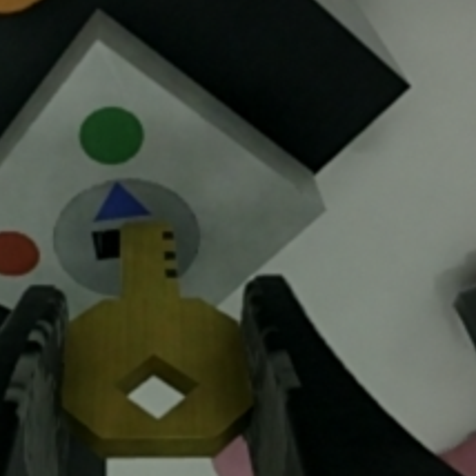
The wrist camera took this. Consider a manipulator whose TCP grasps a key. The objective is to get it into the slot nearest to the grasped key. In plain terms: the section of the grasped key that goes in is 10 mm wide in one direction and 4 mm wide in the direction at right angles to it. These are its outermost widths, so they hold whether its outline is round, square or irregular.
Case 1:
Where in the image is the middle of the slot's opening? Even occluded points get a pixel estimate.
(126,242)

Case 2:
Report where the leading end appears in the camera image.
(145,225)

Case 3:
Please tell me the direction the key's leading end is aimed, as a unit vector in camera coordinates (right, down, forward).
[0.01, -0.68, 0.74]

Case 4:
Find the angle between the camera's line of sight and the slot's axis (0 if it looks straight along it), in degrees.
36°

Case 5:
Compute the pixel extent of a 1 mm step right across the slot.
4.9

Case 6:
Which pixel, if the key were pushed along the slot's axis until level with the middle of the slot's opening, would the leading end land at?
(144,209)

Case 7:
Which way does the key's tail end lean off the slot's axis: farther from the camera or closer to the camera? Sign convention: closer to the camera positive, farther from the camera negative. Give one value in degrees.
-1

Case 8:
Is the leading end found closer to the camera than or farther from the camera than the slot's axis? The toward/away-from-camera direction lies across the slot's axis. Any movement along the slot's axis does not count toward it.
closer

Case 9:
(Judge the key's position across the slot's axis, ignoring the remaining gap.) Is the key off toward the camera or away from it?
toward

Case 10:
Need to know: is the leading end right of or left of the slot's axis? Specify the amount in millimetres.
right, 4.0 mm
